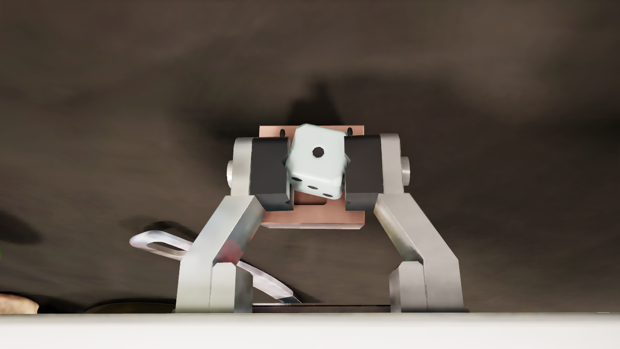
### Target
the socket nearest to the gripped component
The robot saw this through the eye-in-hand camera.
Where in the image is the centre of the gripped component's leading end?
(321, 171)
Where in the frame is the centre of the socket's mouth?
(301, 179)
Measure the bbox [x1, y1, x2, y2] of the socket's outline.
[274, 153, 327, 205]
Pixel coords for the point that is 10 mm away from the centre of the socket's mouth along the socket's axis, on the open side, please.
(298, 173)
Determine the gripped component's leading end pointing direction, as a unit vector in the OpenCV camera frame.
[0.07, 0.33, 0.94]
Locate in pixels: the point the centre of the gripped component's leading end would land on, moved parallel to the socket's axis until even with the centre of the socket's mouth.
(321, 176)
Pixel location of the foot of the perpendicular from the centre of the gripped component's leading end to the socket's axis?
(299, 174)
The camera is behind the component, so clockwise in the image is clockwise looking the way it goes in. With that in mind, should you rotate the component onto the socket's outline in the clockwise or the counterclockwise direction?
Rotate it in the counterclockwise direction.
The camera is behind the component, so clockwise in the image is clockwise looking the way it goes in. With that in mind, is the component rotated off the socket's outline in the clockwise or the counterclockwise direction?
It's rotated off in the clockwise direction.
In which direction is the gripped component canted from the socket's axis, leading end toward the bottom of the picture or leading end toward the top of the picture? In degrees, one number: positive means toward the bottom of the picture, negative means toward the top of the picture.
+9
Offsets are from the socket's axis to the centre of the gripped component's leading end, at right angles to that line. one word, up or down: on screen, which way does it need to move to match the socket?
down
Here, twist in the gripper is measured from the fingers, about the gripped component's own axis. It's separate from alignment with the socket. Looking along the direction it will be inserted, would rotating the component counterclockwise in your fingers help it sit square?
Yes
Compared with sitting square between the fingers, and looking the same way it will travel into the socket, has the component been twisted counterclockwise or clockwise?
clockwise
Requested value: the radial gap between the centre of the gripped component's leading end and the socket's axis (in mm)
6.6 mm
